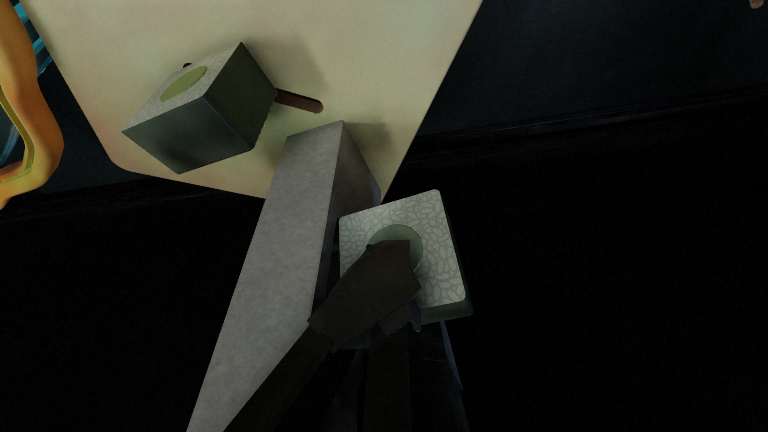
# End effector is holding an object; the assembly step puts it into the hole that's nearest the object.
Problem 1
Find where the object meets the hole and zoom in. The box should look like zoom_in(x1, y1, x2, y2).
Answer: zoom_in(300, 160, 520, 380)
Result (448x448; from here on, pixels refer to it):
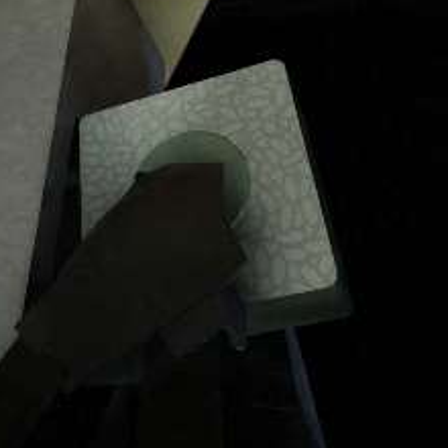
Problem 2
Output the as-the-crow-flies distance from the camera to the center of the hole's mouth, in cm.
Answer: 10.9 cm
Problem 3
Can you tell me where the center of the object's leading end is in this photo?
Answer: (108, 235)
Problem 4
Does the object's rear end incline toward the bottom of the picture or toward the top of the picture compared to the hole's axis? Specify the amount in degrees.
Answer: 5 deg up
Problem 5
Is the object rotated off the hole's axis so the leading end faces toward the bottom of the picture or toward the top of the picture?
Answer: down
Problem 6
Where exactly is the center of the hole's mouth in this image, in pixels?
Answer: (91, 239)
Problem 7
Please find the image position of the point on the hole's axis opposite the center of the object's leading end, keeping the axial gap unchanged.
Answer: (110, 236)
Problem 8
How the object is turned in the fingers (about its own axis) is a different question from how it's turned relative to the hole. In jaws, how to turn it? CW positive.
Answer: +2°
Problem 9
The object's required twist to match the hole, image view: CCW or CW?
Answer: CW
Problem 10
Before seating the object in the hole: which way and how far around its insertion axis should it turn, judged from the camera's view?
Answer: clockwise 7°
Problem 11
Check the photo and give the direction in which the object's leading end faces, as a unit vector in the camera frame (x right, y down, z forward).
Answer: [-0.93, 0.27, 0.24]
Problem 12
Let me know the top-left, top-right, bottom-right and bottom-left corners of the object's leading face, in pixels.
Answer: (78, 117), (126, 164), (140, 355), (83, 335)
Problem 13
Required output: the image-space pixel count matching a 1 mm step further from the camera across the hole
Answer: 2.4
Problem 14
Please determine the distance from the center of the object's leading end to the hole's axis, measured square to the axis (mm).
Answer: 1
